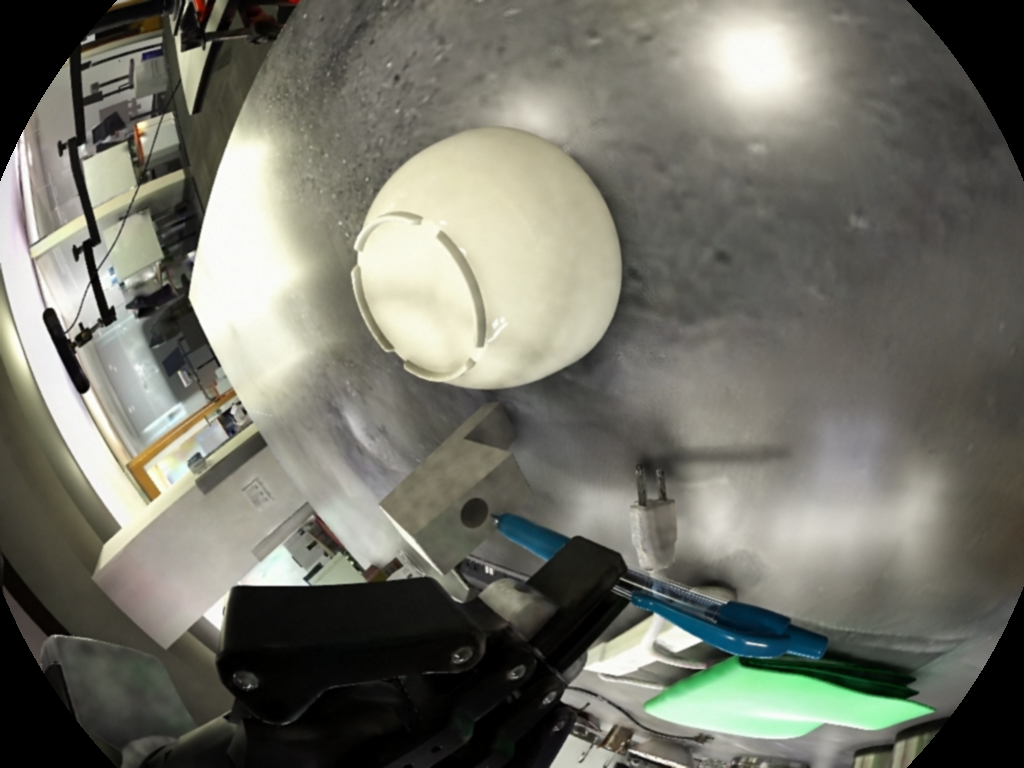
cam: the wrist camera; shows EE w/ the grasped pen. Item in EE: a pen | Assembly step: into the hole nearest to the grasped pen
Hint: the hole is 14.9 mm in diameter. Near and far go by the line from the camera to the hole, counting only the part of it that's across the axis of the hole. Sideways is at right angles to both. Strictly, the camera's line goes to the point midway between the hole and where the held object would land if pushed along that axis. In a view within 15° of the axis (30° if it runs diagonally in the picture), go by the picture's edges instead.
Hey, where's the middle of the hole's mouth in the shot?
(474,513)
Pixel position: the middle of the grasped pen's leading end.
(492,515)
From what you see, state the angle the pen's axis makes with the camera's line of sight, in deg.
35°
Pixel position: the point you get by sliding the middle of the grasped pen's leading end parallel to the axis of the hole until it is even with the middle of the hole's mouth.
(485,512)
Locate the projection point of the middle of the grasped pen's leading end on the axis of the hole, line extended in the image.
(480,516)
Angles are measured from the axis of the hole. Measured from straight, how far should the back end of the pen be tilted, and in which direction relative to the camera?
4°, away from the camera
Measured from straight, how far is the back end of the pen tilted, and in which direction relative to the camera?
4°, toward the camera
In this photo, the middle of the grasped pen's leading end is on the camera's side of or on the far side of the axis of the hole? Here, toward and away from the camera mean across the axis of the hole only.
Far side
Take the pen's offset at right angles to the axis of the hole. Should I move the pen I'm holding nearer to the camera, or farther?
I should move it nearer.
